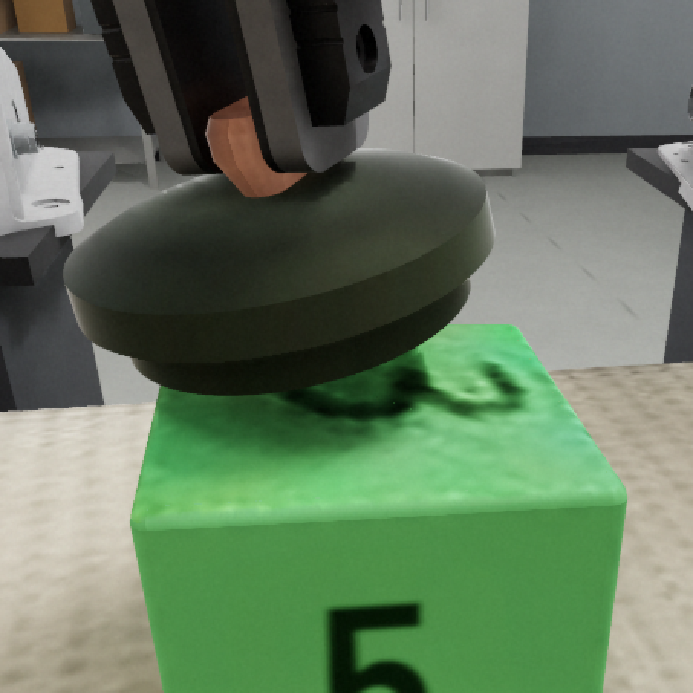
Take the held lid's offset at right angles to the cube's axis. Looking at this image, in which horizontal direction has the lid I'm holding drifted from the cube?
To the left.
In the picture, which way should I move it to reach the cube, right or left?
right
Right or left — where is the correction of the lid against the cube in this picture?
Right
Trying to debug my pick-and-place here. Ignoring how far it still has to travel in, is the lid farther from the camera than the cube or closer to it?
Farther
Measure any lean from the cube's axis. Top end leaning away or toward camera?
toward
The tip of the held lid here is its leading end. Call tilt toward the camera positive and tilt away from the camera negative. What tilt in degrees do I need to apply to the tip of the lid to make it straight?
+3°
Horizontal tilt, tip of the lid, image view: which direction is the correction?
Left
